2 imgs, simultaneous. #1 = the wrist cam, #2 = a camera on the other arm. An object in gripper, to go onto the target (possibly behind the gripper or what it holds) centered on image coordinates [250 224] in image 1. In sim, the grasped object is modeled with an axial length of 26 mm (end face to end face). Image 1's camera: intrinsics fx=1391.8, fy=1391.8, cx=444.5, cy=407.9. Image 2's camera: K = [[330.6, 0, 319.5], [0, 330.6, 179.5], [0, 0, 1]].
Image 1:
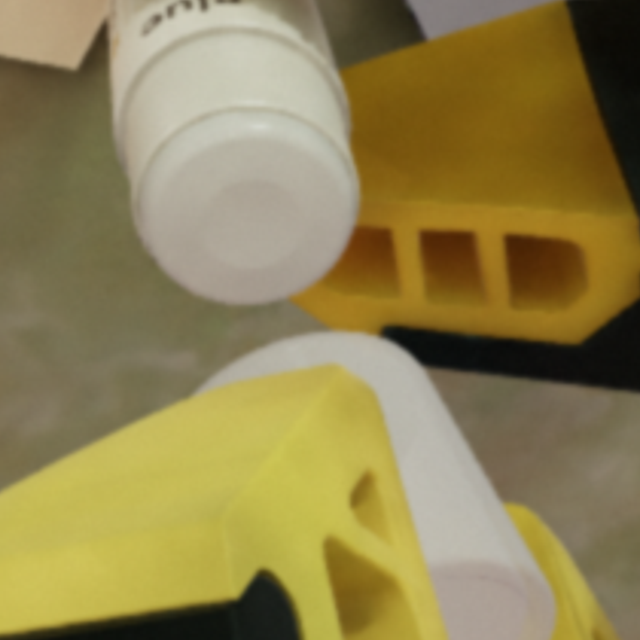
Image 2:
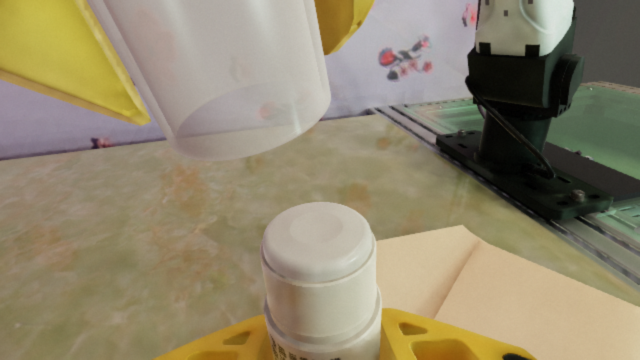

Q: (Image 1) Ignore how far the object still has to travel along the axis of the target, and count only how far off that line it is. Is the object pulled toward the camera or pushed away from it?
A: pushed
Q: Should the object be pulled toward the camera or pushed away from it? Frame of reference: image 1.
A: pulled
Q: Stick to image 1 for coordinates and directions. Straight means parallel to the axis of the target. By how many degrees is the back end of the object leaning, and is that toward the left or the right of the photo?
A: 11°, toward the right.
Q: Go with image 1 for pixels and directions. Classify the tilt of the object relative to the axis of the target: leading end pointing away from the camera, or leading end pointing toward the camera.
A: Toward
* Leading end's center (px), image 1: (299, 439)
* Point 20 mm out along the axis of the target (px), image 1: (270, 344)
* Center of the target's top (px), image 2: (317, 226)
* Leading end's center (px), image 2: (251, 113)
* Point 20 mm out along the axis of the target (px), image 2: (310, 123)
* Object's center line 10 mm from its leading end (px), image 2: (227, 48)
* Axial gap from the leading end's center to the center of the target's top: 22.3 mm
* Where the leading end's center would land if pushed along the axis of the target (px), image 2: (268, 230)
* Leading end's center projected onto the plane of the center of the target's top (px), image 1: (274, 299)
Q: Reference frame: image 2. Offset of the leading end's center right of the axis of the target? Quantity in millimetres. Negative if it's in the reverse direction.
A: -9.1
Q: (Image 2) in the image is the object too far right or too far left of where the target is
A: too far left
